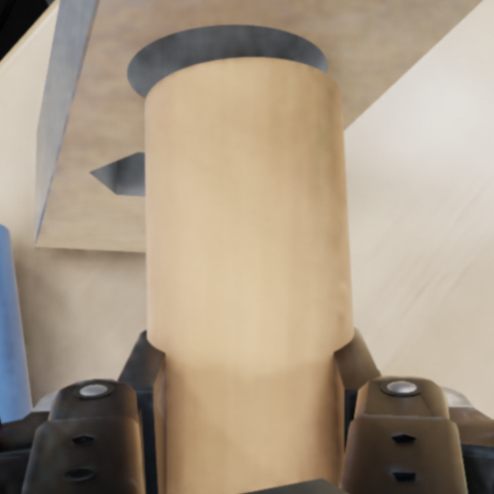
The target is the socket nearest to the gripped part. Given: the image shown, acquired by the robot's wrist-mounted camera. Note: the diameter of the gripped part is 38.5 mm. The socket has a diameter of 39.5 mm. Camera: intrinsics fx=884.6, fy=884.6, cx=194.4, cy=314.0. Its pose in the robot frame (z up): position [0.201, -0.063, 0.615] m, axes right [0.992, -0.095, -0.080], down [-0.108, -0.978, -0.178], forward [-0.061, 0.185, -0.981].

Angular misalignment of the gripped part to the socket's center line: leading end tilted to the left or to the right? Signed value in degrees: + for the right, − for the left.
-1
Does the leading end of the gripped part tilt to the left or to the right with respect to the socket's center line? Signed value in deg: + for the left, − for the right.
1
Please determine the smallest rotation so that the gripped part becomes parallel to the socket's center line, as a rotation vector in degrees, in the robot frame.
[0, 0, -1]
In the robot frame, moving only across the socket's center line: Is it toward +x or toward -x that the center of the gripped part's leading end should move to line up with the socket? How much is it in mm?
2.9 mm -x
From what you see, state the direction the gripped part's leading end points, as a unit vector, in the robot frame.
[0.08, 1.00, 0.00]
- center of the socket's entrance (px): [227, 75]
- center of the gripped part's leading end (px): [242, 101]
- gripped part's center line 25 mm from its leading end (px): [246, 226]
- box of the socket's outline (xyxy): [127, 24, 327, 116]
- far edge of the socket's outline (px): [228, 116]
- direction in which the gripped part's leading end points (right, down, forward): [-0.02, -0.98, 0.18]
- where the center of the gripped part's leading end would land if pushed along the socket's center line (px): [242, 75]
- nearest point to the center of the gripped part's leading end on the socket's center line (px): [227, 102]
